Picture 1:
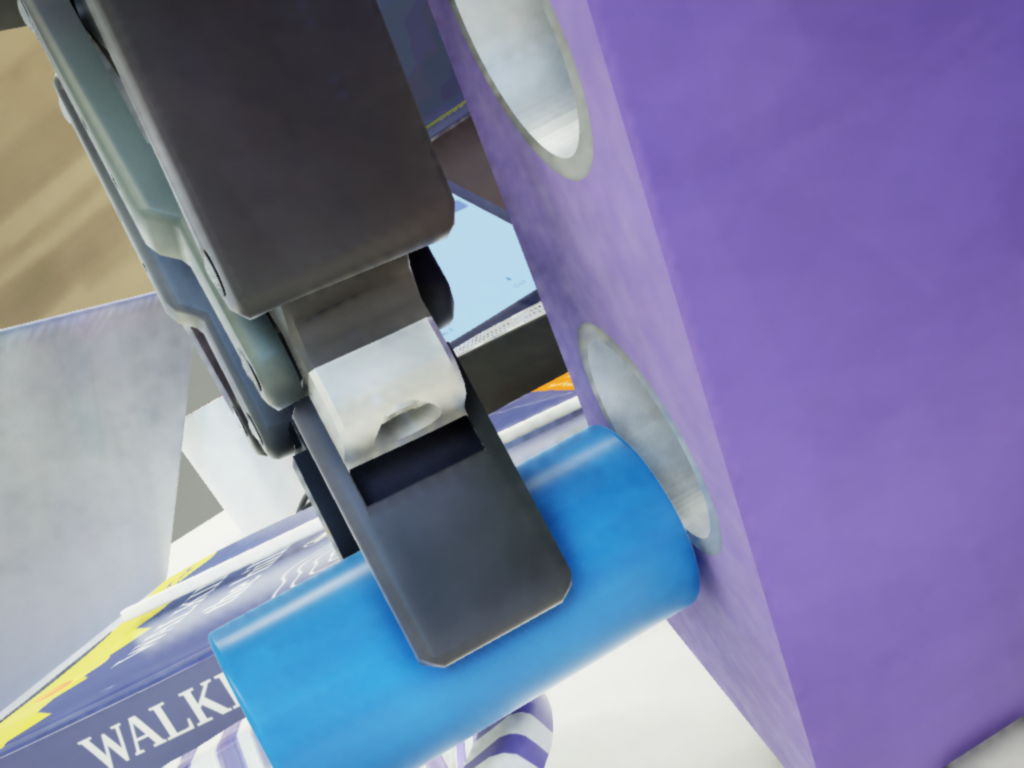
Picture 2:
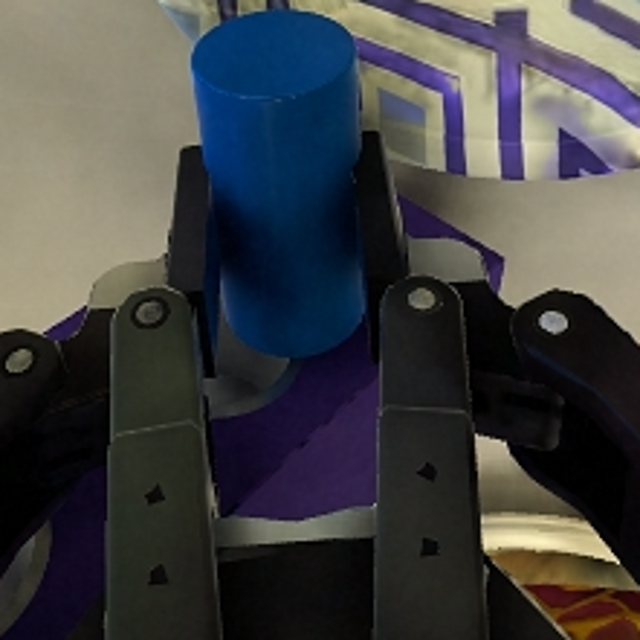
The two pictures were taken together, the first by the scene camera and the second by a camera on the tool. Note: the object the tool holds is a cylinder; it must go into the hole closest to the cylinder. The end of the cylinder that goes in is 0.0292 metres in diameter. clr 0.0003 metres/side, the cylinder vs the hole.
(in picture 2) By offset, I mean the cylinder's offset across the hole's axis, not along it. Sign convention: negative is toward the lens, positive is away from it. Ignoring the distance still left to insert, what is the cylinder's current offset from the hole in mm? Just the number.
8.4
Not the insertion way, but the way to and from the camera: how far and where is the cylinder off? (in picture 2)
8.4 mm too far from the camera
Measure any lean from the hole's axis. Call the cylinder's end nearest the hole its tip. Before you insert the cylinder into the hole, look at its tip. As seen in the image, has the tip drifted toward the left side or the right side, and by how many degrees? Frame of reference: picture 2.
The right side, 7 degrees
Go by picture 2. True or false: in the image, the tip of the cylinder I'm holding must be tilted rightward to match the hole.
False
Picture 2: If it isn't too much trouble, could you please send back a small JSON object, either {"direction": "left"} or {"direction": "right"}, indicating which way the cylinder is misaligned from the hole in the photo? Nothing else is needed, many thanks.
{"direction": "right"}
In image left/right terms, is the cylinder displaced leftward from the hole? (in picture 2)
No
